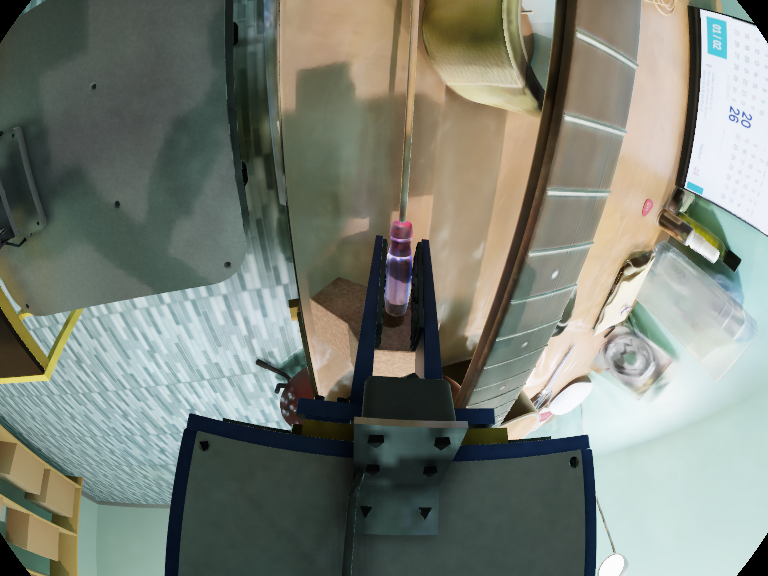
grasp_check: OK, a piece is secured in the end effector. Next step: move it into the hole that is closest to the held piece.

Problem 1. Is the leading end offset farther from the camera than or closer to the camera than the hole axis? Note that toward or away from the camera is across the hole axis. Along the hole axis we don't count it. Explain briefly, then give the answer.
Leading end at (395,311), hole at (391,318)
Gap along the axis ≈ 0.7 mm
Pushed straight in, it lands at (395,312)
Its miss has a component of 6.3 px farther from the camera
Scale that way ≈ 1.13 px/mm
Offset = 6.3 / 1.13 = 5.6 mm
Answer: farther
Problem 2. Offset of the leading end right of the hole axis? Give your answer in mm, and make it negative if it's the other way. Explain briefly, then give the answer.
Leading end at (395,311), hole at (391,318)
Gap along the axis ≈ 0.7 mm
Pushed straight in, it lands at (395,312)
Its miss has a component of 3.7 px right
Scale that way ≈ 1.65 px/mm
Offset = 3.7 / 1.65 = 2.2 mm
Answer: 2.2
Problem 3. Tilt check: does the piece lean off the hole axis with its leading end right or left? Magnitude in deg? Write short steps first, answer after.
Leading end at (395,311)
50 mm back along its center line: (401,234)
If it were straight, that would be at (399,239)
The difference has a component of 1.6 px right
At about 1.91 px/mm, that's 1.6 / 1.91 = 0.8 mm
Its back end leans asin(0.8 / 50) = 1° that way, so its leading end points left
Answer: left, 1°
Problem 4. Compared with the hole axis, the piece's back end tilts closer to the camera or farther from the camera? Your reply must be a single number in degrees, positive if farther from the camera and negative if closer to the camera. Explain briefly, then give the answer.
Leading end at (395,311)
50 mm back along its center line: (401,234)
If it were straight, that would be at (399,239)
The difference has a component of 6.4 px farther from the camera
At about 0.92 px/mm, that's 6.4 / 0.92 = 7.0 mm
Its back end leans asin(7.0 / 50) = 8° that way, so its leading end points closer to the camera
Answer: 8
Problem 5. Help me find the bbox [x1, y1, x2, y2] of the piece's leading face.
[385, 306, 405, 317]
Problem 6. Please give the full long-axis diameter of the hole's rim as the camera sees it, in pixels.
26 px
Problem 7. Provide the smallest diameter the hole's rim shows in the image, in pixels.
18 px
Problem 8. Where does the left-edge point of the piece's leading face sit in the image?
(385,310)
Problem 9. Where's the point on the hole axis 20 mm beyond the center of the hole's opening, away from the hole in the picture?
(392,292)
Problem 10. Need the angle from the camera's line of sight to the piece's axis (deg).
55°
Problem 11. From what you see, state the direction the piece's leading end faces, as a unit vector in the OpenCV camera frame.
[-0.04, 0.86, 0.51]
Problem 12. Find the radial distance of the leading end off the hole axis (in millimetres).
6.0 mm
